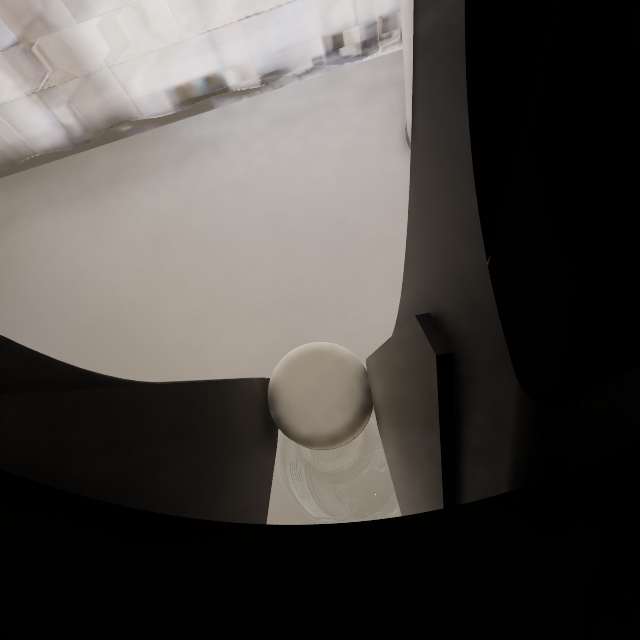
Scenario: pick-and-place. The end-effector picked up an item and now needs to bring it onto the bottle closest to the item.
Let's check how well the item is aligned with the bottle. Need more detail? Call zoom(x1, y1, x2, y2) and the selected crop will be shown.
zoom(230, 320, 400, 490)
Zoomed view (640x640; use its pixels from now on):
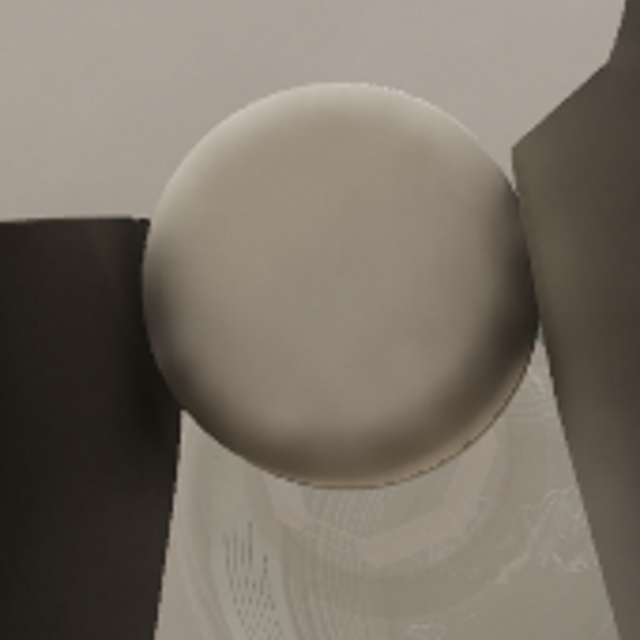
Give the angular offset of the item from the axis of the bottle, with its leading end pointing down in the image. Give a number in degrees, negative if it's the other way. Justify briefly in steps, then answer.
Leading end at [352, 293]
10 mm back along its center line: [334, 273]
If it were straight, that would be at [324, 259]
The difference has a component of 13.9 px down in the image
At about 14.01 px/mm, that's 13.9 / 14.01 = 1.0 mm
Its rear end leans asin(1.0 / 10) = 6° that way, so its leading end points up in the image
=> -6
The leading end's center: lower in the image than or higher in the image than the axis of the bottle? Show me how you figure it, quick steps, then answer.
Leading end at [352, 293], bottle at [366, 428]
Gap along the axis ≈ 35.3 mm
Pushed straight on, it lands at [422, 383]
Its miss has a component of 43.2 px up in the image
Scale that way ≈ 10.63 px/mm
Offset = 43.2 / 10.63 = 4.1 mm
=> higher
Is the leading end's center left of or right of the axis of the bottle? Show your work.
Leading end at [352, 293], bottle at [366, 428]
Gap along the axis ≈ 35.3 mm
Pushed straight on, it lands at [422, 383]
Its miss has a component of 56.2 px right
Scale that way ≈ 10.32 px/mm
Offset = 56.2 / 10.32 = 5.4 mm
=> right
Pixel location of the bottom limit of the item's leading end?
[355, 491]
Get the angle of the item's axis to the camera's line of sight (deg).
11°
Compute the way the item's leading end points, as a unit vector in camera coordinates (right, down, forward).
[0.13, 0.32, 0.94]
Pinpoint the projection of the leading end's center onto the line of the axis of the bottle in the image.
[281, 350]
